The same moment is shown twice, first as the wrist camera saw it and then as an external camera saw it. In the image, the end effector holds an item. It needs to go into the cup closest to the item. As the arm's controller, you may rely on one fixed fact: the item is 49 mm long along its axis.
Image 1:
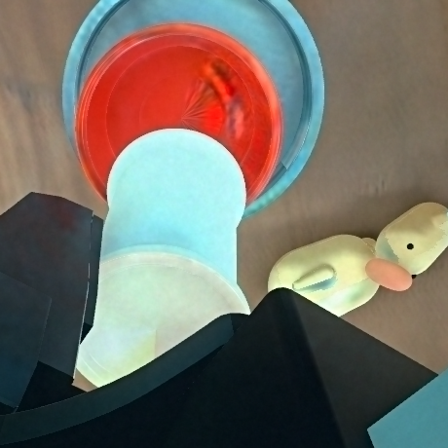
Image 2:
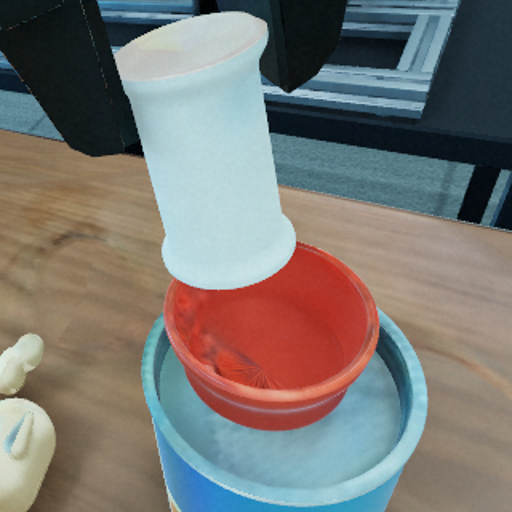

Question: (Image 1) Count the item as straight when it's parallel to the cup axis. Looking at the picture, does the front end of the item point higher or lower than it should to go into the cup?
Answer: higher
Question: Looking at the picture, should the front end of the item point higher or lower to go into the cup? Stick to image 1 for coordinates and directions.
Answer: lower
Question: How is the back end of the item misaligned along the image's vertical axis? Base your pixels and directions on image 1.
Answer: Tilted down
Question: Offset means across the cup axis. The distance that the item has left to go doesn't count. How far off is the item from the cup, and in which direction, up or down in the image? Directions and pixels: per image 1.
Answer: 9.9 mm down
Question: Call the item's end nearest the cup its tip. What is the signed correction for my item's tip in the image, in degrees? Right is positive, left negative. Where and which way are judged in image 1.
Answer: -2°
